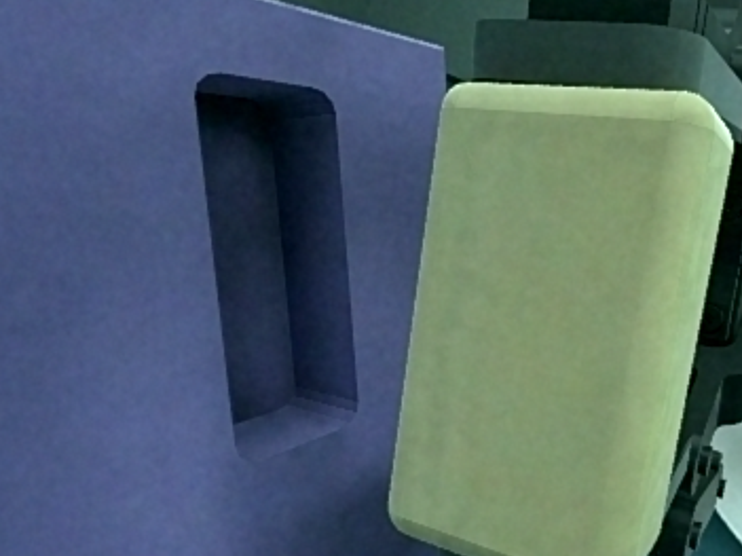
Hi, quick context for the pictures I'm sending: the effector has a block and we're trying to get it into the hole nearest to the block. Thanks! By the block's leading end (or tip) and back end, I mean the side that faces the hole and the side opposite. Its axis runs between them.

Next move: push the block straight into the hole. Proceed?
No. Tilt the block's back end 6 degrees up in the image and 10 degrees towards the camera, pivoting on its leading end. Turn it 7 degrees counterclockwise, as seen from its back end. Shift the block 2 mm up in the image. Then slide it straight in.

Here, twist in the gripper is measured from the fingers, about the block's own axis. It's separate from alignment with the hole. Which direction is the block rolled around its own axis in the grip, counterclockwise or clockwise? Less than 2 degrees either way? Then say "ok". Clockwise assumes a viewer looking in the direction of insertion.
clockwise
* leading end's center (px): [449, 307]
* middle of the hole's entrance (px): [288, 271]
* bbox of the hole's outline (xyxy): [191, 68, 359, 469]
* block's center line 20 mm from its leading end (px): [634, 353]
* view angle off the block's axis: 57 degrees

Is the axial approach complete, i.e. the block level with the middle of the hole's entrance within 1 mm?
no
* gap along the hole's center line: 27 mm
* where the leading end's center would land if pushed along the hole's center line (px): [290, 288]
